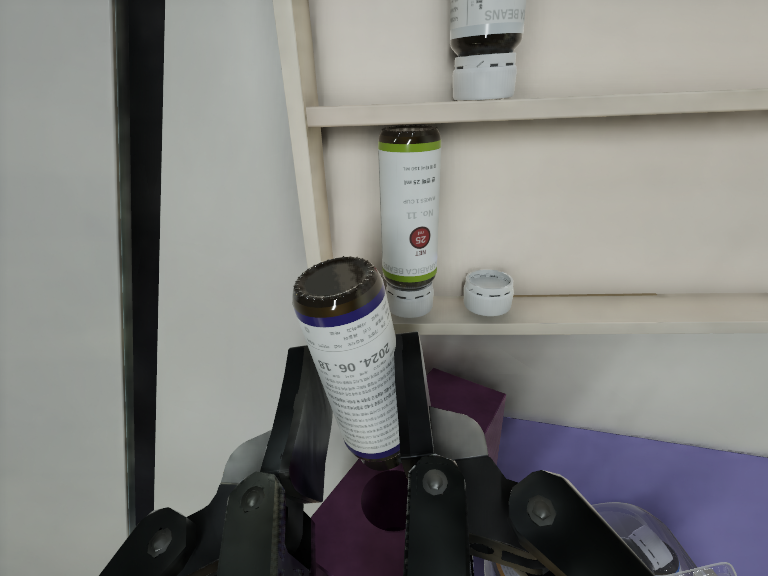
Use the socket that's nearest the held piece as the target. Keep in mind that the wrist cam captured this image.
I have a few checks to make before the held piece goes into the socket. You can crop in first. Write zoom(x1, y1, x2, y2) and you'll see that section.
zoom(230, 176, 630, 576)
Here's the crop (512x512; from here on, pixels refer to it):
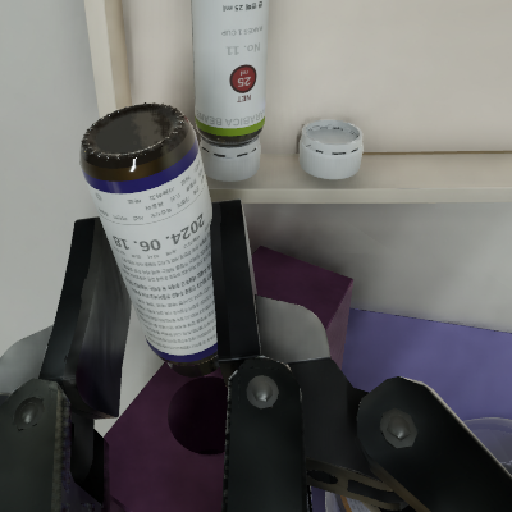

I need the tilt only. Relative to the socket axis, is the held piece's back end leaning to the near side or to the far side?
near side

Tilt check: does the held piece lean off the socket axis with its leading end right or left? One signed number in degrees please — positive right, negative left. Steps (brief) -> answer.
Leading end at x=197, y=346
50 mm back along its center line: x=155, y=205
If it were straight, that would be at x=188, y=191
The difference has a component of 33.2 px left
At about 4.5 px/mm, that's 33.2 / 4.5 = 7.4 mm
Its back end leans asin(7.4 / 50) = 9° that way, so its leading end points right
So: 9

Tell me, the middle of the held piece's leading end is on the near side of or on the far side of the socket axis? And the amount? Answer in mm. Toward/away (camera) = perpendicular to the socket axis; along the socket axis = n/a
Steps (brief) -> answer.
Leading end at x=197, y=346, socket at x=209, y=412
Gap along the axis ≈ 30.3 mm
Pushed straight in, it lands at x=201, y=416
Its miss has a component of 3.2 px to the near side
Scale that way ≈ 3.13 px/mm
Offset = 3.2 / 3.13 = 1.0 mm
So: 1.0 mm to the near side

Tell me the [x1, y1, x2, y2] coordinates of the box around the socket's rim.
[167, 376, 250, 454]

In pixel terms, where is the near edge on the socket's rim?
x=211, y=454

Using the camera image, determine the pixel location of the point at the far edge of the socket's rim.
x=206, y=376

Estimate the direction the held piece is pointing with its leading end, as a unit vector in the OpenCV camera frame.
[0.19, 0.83, 0.53]

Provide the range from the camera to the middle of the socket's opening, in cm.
17.3 cm
